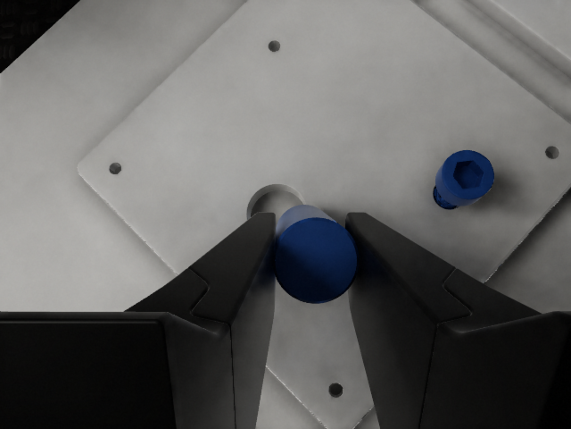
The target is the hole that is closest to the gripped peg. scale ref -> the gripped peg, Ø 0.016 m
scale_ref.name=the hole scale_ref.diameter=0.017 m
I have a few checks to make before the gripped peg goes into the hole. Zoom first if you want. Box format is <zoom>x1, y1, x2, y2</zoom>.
<zoom>160, 90, 440, 370</zoom>
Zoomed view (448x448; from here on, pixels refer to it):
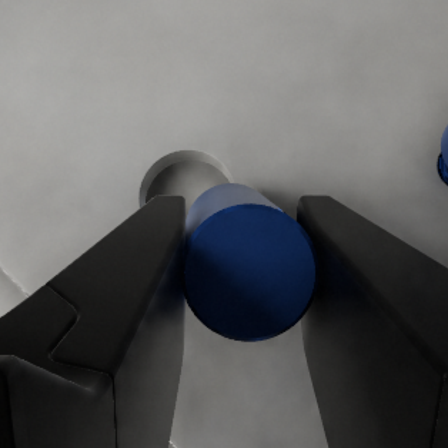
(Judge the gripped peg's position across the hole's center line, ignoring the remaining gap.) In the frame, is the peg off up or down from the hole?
down
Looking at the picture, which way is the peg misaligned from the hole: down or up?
Down
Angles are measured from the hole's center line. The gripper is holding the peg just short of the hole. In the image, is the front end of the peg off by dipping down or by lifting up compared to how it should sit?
up
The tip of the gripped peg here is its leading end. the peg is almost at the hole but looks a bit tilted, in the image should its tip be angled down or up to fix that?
its tip should be angled down.
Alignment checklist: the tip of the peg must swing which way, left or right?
right
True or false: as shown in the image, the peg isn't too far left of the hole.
True
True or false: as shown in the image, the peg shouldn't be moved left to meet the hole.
False
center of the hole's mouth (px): x=186, y=196
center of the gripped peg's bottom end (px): x=230, y=228
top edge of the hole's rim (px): x=187, y=149
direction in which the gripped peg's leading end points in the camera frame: [-0.01, -0.07, 1.00]
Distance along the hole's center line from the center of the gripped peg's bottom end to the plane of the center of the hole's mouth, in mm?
Can't tell exactly when looking along the axis: about 1 to 17 mm. A look from the side would help.
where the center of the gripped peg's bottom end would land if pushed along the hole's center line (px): x=231, y=232
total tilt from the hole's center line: 16.2 degrees
